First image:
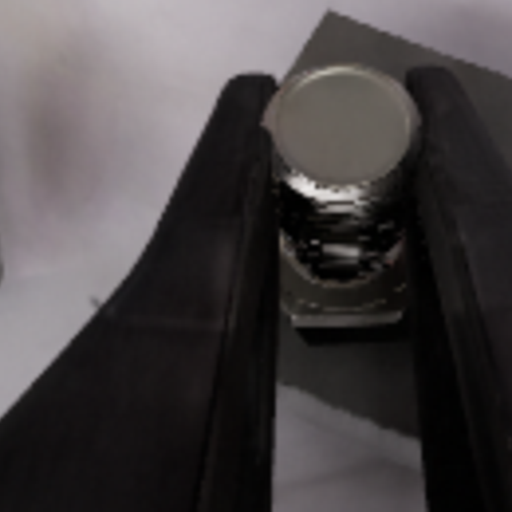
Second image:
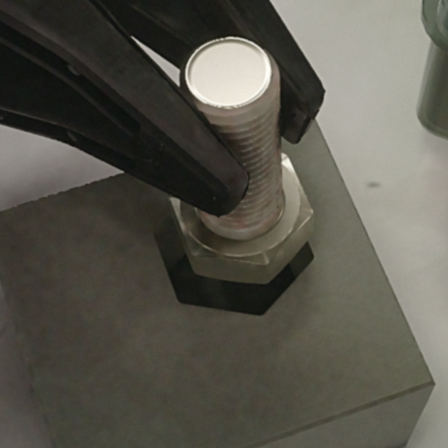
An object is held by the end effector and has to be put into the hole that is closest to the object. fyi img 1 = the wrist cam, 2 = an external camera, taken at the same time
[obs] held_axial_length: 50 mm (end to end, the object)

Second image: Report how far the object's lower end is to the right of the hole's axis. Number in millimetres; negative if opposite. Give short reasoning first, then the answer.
Bottom at (242, 226), hole at (233, 244)
Gap along the axis ≈ 4.3 mm
Pushed straight in, it lands at (241, 236)
Its miss has a component of 8.2 px to the right
Scale that way ≈ 5.28 px/mm
Offset = 8.2 / 5.28 = 1.6 mm
So: 1.6
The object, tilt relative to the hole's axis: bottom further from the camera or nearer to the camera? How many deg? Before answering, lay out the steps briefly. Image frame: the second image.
If it were straight, the object would be seen about 26° from end-on
It's seen about 28° from end-on
Its upper end leans 28 - 26 = 2° further from the camera, so its bottom points nearer to the camera
So: nearer, 2°
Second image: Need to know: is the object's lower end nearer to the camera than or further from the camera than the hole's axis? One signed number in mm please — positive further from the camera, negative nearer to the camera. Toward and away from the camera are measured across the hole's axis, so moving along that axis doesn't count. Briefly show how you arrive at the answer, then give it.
The second image: bottom at (242, 226), hole at (233, 244)
The first image: bottom at (341, 250), hole at (359, 258)
Let g be the gap along the axis, d the offset away from the second image's camera, and s the offset to the right in the second image
s ≈ 1.6 mm
In the second image it looks 3.5 mm out along the axis: 0.42 g + 0.91 d - 0.01 s = 3.5
In the first image it looks 1.2 mm out along the axis: 0.3 g - 0.63 d + 0.71 s = 1.2
Solving: g = 4.2 mm, d = 1.9 mm
So: 1.9
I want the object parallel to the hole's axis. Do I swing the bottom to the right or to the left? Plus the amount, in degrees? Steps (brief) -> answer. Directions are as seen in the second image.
Bottom at (242, 226)
50 mm back along its center line: (228, 73)
If it were straight, that would be at (247, 81)
The difference has a component of 19.4 px to the left
At about 6.62 px/mm, that's 19.4 / 6.62 = 2.9 mm
Its upper end leans asin(2.9 / 50) = 3° that way, so its bottom points to the right
So: left, 3°
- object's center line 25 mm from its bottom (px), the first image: (342, 200)
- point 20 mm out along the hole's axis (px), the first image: (359, 213)
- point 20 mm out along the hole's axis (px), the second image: (234, 196)
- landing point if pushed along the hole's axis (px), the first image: (342, 258)
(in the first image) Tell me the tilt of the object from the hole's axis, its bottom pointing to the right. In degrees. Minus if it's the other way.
-1
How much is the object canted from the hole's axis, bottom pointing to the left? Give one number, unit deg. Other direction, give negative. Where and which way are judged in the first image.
1
